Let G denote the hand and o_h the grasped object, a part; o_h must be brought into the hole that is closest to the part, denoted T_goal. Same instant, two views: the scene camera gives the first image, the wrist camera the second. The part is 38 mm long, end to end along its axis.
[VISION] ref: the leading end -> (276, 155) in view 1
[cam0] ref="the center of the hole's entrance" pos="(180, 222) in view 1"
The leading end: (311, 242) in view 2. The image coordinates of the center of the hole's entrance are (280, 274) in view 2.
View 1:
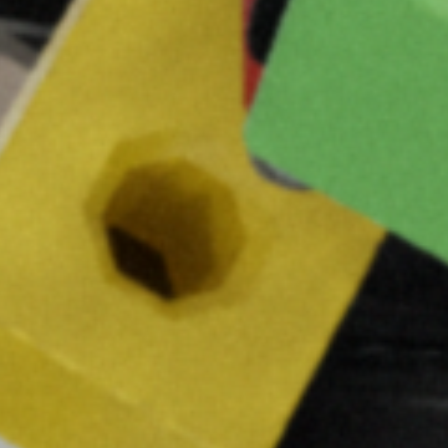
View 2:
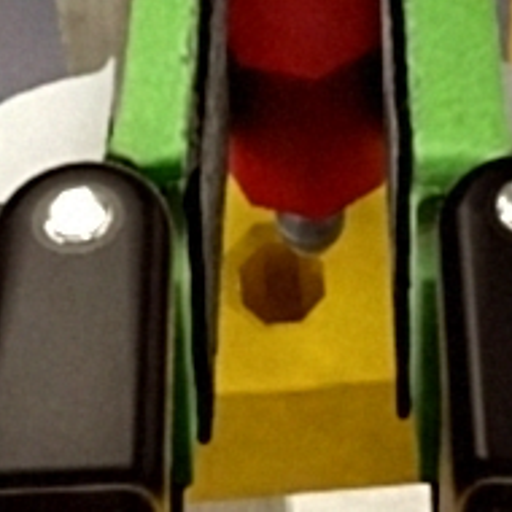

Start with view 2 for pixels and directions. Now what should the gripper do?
Move the part 3 mm to the left and 2 mm further from the camera. Then slide it straight in.
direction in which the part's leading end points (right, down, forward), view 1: [-0.24, 0.25, 0.94]
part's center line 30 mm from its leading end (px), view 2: (303, 54)
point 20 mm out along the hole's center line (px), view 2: (270, 156)
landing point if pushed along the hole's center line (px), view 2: (315, 292)
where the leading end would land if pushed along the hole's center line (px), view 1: (234, 196)
